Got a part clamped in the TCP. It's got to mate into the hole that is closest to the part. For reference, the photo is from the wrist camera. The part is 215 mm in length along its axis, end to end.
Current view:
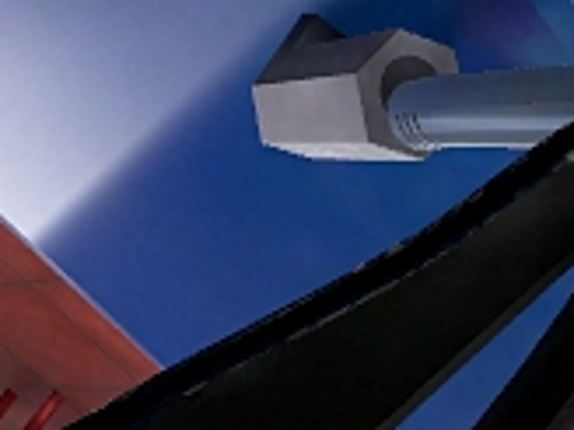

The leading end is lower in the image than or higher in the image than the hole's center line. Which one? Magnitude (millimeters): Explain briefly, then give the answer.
Leading end at (412, 115), hole at (412, 93)
Gap along the axis ≈ 8.0 mm
Pushed straight in, it lands at (388, 116)
Its miss has a component of 20.8 px toward the bottom of the picture
Scale that way ≈ 6.67 px/mm
Offset = 20.8 / 6.67 = 3.1 mm
Answer: lower, 3.1 mm
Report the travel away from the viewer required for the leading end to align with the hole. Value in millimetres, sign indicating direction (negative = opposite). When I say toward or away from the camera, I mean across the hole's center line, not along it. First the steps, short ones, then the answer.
Leading end at (412, 115), hole at (412, 93)
Gap along the axis ≈ 8.0 mm
Pushed straight in, it lands at (388, 116)
Its miss has a component of 24.7 px toward the viewer
Scale that way ≈ 5.81 px/mm
Offset = 24.7 / 5.81 = 4.3 mm
Answer: 4.3
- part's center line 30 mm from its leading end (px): (525, 110)
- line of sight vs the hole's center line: 28°
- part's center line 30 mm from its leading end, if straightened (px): (524, 110)
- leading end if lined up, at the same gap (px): (437, 91)
